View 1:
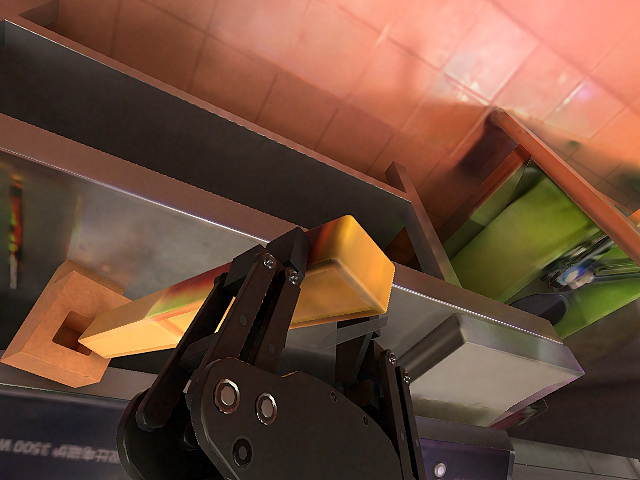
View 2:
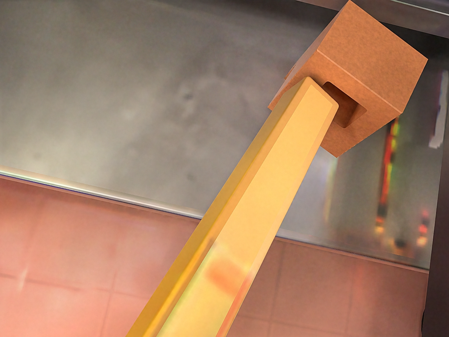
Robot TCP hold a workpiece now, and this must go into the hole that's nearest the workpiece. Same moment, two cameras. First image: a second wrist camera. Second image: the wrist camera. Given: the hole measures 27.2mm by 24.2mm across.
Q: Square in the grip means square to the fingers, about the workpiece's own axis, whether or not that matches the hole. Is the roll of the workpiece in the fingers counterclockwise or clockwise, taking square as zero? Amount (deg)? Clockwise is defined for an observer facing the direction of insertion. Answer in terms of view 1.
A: clockwise, 3°
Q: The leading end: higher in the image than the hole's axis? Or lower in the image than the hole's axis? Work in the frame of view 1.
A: lower
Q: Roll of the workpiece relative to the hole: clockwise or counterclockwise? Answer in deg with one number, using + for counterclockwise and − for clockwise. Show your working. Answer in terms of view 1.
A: Across its leading end, its midline runs from (87, 327) to (115, 345)
Matched to the hole, that would run from (85, 329) to (117, 343)
So it's rolled about 9° clockwise
Answer: -9
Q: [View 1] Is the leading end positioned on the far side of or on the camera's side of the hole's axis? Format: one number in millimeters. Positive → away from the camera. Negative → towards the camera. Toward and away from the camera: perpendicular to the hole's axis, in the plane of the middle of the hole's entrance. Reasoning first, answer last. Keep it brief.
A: View 1: leading end at (101, 336), hole at (79, 333)
View 2: leading end at (311, 97), hole at (336, 105)
Let g be the gap along the axis, d the offset away from view 1's camera, and s the offset downward in view 1
s ≈ 8.5 mm
In view 1 it looks 11.4 mm out along the axis: 0.38 g + 0.93 d - 0.03 s = 11.4
In view 2 it looks 2.6 mm out along the axis: 0.76 g + 0.38 d - 0.52 s = 2.6
Solving: g = 3.7 mm, d = 11.0 mm
Answer: 11.0
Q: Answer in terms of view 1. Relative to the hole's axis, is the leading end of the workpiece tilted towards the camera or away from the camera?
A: away
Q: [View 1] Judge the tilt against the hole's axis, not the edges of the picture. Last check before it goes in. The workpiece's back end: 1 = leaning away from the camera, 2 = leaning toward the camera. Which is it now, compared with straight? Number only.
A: 2
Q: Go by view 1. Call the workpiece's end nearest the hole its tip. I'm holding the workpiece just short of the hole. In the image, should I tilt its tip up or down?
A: Down
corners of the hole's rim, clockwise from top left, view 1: (70, 310), (105, 326), (89, 356), (50, 341)
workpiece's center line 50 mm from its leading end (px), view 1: (132, 328)
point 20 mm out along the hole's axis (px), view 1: (91, 328)
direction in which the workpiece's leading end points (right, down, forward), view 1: [-0.75, 0.27, 0.60]
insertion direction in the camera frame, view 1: [-0.78, 0.32, 0.55]
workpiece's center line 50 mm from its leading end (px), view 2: (274, 162)
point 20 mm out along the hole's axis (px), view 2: (321, 131)
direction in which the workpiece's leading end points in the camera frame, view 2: [0.46, -0.72, 0.51]
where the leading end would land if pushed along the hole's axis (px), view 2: (314, 93)
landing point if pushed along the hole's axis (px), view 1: (99, 337)
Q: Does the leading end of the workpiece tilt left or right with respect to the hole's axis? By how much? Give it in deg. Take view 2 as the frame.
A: left, 2°
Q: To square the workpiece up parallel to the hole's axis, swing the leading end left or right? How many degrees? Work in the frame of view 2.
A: right, 2°
